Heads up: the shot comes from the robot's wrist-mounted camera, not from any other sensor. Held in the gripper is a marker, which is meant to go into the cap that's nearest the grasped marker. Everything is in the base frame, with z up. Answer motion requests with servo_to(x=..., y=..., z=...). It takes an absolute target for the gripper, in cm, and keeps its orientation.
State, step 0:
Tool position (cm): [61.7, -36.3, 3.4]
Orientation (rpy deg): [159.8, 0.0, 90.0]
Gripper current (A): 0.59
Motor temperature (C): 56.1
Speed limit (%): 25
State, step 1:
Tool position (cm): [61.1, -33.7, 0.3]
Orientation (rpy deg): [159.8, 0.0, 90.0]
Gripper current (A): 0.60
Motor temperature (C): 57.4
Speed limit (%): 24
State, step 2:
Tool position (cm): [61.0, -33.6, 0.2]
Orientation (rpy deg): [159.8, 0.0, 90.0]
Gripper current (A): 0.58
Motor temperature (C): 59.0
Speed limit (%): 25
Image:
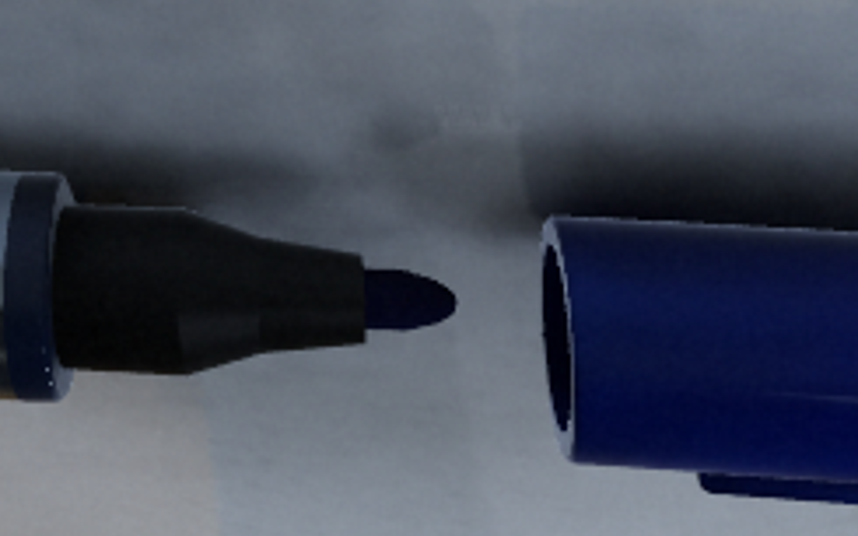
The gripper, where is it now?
[61.0, -33.6, 0.2]

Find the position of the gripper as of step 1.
[61.1, -33.7, 0.3]

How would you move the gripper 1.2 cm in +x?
servo_to(x=62.2, y=-33.6, z=0.2)
